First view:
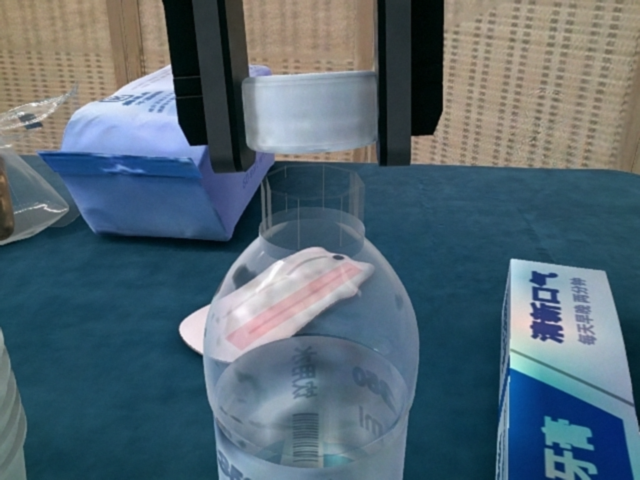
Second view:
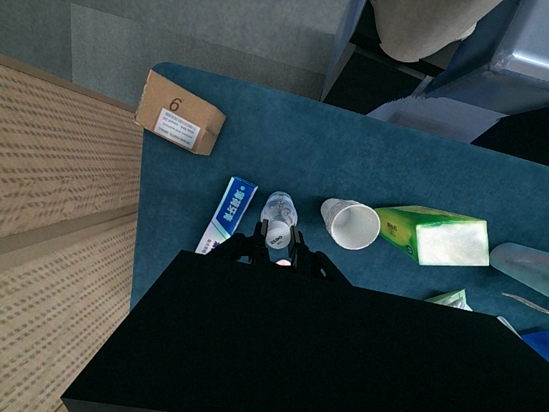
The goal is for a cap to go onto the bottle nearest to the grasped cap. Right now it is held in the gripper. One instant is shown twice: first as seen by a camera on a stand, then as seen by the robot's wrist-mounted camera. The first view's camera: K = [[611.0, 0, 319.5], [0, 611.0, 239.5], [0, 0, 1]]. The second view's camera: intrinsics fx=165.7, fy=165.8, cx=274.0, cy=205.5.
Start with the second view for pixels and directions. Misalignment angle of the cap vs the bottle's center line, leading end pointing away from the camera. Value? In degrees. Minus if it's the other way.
-10.9

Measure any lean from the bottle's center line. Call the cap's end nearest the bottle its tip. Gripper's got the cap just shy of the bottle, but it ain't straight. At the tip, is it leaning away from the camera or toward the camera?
Toward

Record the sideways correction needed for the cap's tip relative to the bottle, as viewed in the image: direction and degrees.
Right, 1.9°

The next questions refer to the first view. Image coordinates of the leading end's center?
(313, 145)

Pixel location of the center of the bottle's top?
(311, 180)

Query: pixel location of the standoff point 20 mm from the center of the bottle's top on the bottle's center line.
(312, 96)

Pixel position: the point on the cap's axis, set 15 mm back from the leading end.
(309, 78)

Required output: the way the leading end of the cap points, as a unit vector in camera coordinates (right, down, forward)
[0.05, 0.96, 0.27]

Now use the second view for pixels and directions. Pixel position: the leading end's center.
(277, 231)

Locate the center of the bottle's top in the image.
(278, 228)

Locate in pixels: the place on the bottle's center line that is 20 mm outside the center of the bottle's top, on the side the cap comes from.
(277, 234)

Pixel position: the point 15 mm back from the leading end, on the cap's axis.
(277, 238)

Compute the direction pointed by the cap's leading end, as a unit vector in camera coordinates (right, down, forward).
[0.02, -0.41, 0.91]

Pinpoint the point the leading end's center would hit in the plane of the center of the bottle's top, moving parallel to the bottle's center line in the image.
(277, 228)

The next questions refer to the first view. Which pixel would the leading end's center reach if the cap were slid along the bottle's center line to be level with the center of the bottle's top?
(313, 180)
